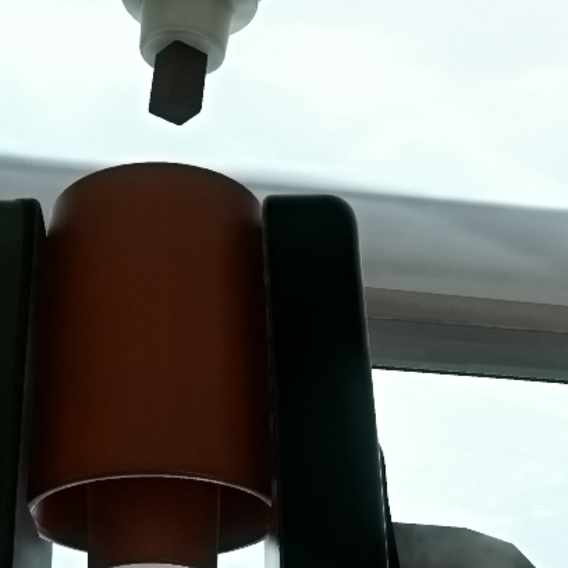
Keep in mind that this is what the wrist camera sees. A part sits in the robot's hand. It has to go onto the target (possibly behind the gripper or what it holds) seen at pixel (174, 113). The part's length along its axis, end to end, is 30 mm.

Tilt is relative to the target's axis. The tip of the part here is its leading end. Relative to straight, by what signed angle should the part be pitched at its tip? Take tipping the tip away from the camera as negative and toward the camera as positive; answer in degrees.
+5°
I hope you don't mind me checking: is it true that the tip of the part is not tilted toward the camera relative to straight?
Yes
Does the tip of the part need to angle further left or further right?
Further right
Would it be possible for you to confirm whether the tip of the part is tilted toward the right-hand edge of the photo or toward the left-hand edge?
It is tilted toward the left-hand edge.
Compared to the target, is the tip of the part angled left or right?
Left.
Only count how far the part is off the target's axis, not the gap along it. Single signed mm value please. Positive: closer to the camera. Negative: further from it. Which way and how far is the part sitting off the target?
-2
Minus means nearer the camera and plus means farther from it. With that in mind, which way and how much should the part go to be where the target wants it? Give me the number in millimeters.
-2 mm
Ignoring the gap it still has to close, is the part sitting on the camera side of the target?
No
